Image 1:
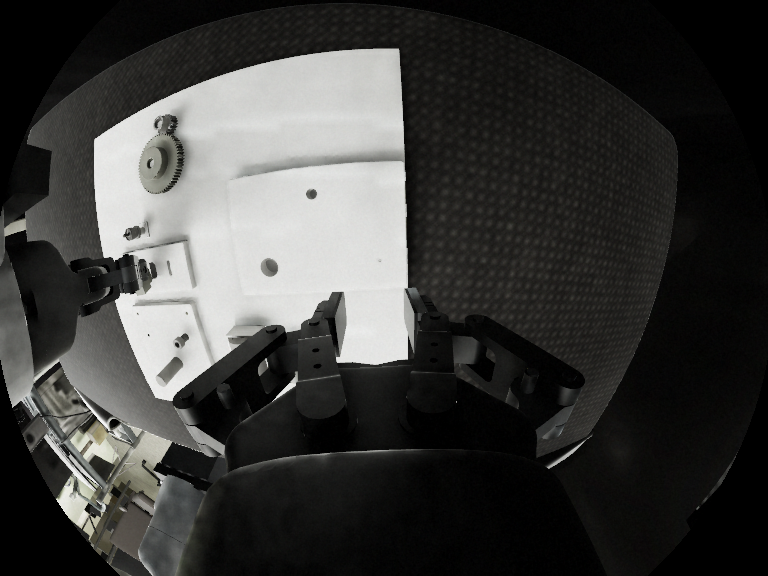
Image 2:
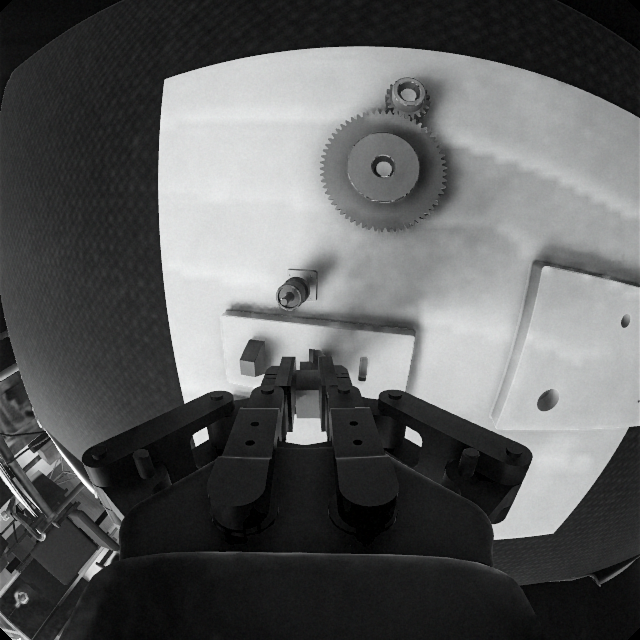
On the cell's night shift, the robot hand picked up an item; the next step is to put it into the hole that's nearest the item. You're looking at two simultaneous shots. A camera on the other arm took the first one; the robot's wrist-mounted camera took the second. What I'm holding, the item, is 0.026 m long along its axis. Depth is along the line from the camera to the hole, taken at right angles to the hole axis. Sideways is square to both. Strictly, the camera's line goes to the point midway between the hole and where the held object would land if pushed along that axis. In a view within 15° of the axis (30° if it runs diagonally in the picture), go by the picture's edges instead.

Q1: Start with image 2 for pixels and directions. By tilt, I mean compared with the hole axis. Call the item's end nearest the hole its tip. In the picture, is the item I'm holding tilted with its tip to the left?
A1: Yes
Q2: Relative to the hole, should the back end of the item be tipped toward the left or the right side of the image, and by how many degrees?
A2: Toward the left side, 16 degrees
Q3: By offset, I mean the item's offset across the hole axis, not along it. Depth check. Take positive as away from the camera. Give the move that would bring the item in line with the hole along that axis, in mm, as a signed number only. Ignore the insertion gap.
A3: -4.3
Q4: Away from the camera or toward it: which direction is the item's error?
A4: Away from the camera.
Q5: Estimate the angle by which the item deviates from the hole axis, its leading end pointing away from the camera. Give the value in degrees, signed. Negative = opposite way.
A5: -4
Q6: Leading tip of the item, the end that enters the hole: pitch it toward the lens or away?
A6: Away
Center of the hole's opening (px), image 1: (153, 270)
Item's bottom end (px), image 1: (148, 275)
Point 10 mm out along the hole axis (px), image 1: (147, 273)
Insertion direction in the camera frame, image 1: [-0.05, -0.34, 0.94]
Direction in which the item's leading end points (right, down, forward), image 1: [-0.29, -0.46, 0.84]
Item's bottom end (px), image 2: (307, 372)
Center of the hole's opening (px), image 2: (317, 364)
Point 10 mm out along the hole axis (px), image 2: (313, 372)
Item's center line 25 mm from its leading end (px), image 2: (307, 403)
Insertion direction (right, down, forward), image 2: [0.21, -0.35, 0.92]
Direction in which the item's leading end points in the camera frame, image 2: [-0.03, -0.50, 0.86]
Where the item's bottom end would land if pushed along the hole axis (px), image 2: (310, 367)
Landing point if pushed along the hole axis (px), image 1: (151, 273)
